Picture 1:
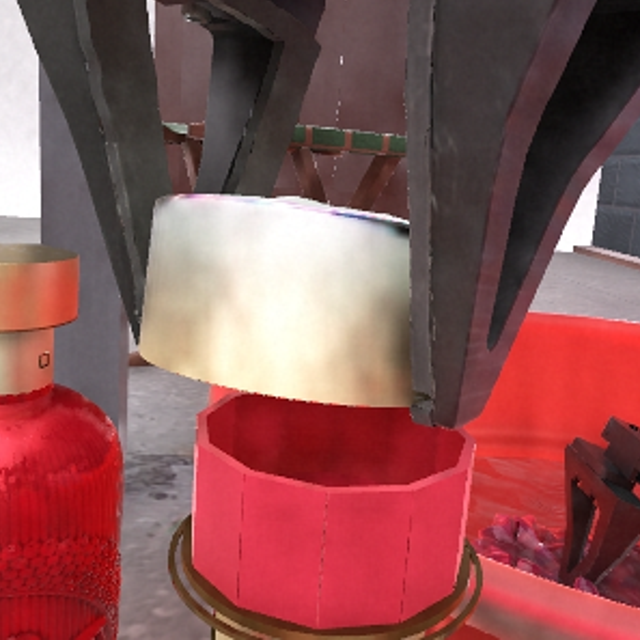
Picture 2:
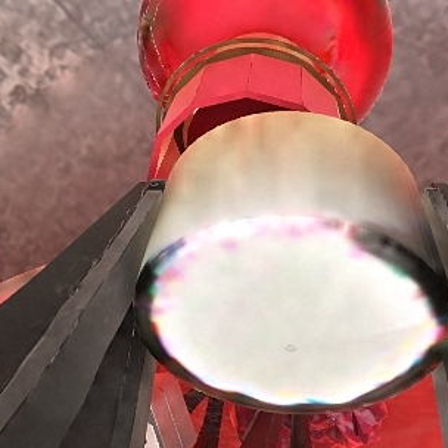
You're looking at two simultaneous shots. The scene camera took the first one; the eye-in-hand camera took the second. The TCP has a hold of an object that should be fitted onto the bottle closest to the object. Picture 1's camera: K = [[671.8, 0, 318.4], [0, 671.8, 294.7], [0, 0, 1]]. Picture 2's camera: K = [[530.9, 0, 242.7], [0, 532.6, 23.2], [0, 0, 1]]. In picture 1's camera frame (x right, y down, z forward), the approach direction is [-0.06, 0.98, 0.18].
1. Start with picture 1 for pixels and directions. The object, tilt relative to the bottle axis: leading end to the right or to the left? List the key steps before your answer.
Leading end at (294, 371)
20 mm back along its center line: (314, 238)
If it were straight, that would be at (302, 237)
The difference has a component of 11.8 px to the right
At about 6.86 px/mm, that's 11.8 / 6.86 = 1.7 mm
Its rear end leans asin(1.7 / 20) = 5° that way, so its leading end points to the left
Answer: Left
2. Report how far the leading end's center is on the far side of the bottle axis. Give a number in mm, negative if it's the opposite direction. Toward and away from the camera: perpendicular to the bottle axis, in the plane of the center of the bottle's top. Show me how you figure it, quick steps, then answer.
Picture 1: leading end at (294, 371), bottle at (334, 426)
Picture 2: leading end at (289, 209), bottle at (249, 185)
Let g be the gap along the axis, d the offset away from picture 1's camera, and s the offset to the right in picture 1
s ≈ -6.5 mm
In picture 1 it looks 7.5 mm out along the axis: 0.93 g + 0.37 d + 0.01 s = 7.5
In picture 2 it looks 7.8 mm across the axis (right is positive): 0.64 d - 0.77 s = 7.8
Solving: g = 6.4 mm, d = 4.4 mm
Answer: 4.4
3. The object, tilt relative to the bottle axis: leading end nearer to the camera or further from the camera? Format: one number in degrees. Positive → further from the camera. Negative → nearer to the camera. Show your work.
If it were straight, the object would be seen about 73° from end-on
It's seen about 81° from end-on
Its rear end leans 81 - 73 = 8° further from the camera, so its leading end points nearer to the camera
Answer: -8
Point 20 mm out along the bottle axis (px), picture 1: (344, 290)
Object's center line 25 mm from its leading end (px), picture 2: (289, 350)
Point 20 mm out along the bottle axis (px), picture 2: (239, 263)
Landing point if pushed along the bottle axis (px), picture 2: (289, 188)
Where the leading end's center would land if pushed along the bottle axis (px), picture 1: (291, 412)
